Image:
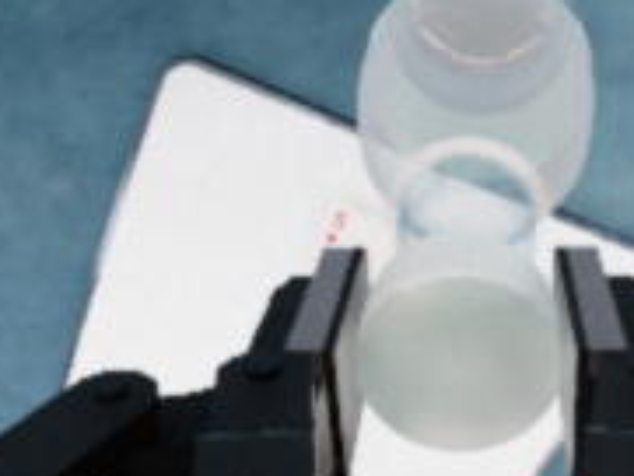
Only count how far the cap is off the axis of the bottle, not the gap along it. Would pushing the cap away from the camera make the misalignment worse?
Yes
